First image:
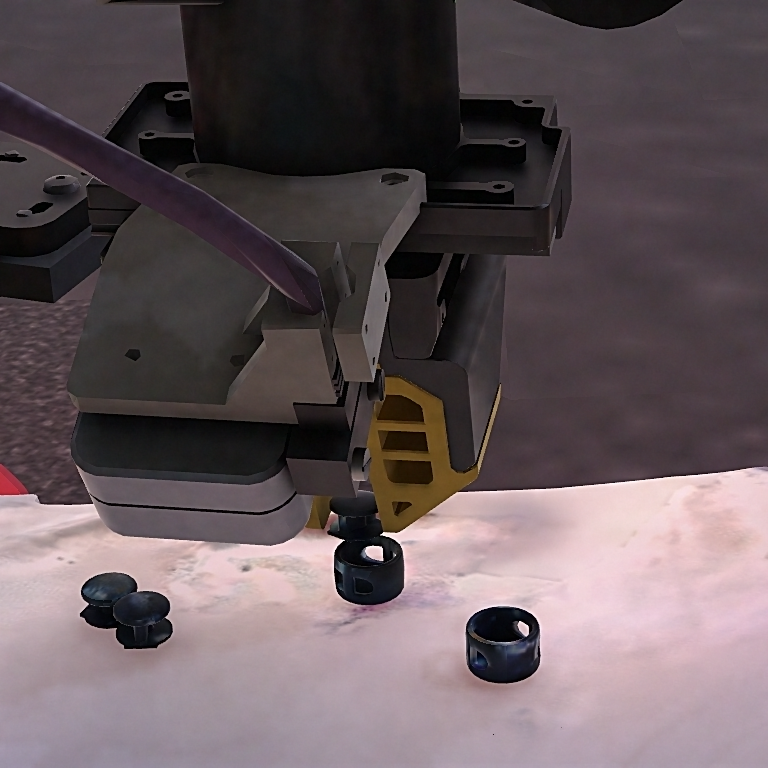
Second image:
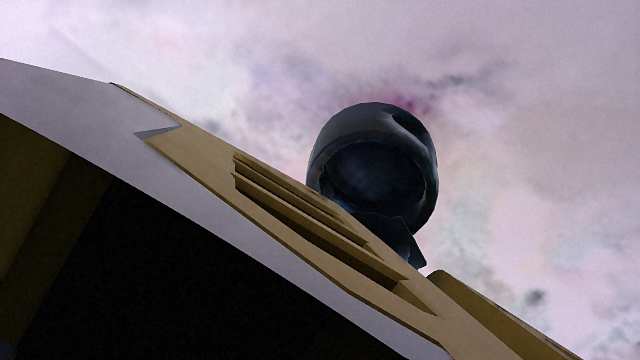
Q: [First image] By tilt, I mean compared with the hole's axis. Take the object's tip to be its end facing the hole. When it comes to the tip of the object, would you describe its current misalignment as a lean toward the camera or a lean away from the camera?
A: Toward

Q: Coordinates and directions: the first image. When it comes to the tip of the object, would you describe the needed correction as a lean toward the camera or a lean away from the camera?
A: Away

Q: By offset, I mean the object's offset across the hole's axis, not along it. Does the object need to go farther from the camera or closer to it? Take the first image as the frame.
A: Closer to the camera, by 7.4 mm.

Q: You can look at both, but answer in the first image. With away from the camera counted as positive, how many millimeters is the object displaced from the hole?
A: 7.4 mm

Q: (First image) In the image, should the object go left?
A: No

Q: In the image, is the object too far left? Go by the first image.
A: Yes
